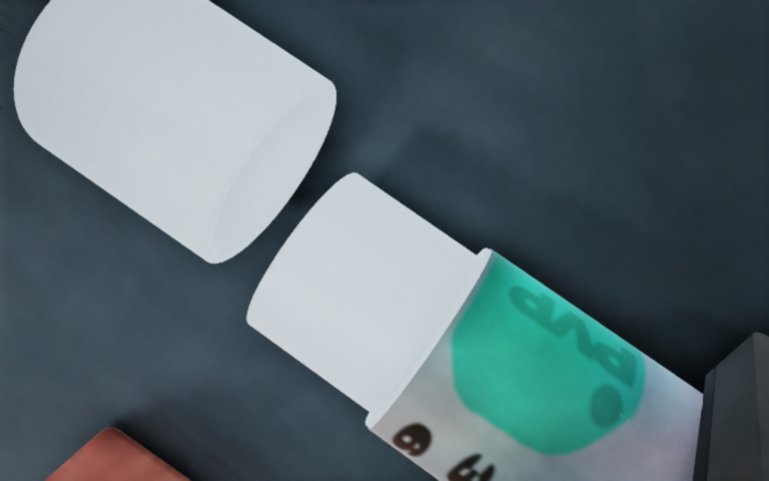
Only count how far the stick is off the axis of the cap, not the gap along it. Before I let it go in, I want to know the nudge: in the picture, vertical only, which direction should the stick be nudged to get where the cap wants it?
Up
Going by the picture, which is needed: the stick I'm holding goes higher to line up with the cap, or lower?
higher
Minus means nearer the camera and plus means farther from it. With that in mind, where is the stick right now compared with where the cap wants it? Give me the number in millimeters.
+1 mm
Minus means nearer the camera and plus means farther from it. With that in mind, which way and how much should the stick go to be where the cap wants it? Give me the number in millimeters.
-1 mm
